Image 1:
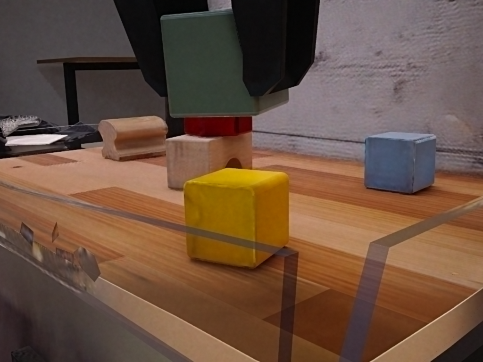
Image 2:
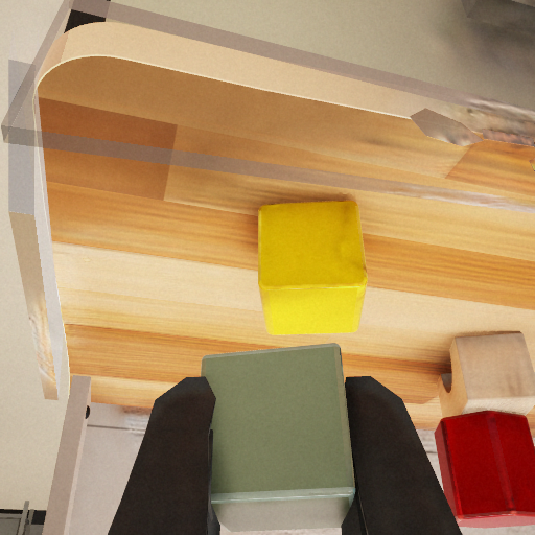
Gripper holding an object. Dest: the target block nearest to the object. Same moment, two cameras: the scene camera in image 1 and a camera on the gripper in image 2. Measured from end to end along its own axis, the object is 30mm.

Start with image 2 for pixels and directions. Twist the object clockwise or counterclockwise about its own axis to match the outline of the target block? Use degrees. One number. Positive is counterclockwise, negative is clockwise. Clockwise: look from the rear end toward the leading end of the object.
-5
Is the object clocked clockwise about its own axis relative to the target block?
no
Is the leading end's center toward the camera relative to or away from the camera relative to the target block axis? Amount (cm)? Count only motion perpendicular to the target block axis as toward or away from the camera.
1.93 cm toward
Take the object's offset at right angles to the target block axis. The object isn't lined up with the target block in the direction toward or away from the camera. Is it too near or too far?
Too near
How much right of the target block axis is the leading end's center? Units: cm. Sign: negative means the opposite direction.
-0.93
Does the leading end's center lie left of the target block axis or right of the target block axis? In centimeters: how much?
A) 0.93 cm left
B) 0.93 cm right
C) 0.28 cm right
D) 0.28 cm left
A
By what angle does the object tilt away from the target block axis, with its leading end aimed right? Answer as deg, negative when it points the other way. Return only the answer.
0
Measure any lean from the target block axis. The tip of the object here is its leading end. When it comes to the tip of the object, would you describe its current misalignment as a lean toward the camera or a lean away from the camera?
Away
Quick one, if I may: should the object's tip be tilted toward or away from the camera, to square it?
Toward
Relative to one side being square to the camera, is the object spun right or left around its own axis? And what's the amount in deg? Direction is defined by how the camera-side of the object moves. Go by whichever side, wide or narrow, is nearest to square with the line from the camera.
7° left
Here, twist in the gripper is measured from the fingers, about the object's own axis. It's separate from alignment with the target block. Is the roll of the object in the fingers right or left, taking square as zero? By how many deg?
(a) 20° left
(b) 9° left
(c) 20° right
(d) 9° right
b
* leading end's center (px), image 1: [231, 111]
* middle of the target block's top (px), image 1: [237, 176]
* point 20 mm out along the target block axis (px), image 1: [236, 121]
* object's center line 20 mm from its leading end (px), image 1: [227, 46]
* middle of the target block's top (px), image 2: [313, 313]
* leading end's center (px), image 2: [278, 375]
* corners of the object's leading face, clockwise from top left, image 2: [200, 351], [339, 339], [345, 395], [229, 403]
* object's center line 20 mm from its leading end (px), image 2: [281, 463]
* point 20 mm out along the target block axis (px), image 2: [316, 380]
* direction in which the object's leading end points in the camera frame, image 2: [-0.01, -0.81, 0.59]
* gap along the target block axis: 2.55 cm
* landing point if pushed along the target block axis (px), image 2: [277, 280]
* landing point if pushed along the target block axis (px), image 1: [233, 188]
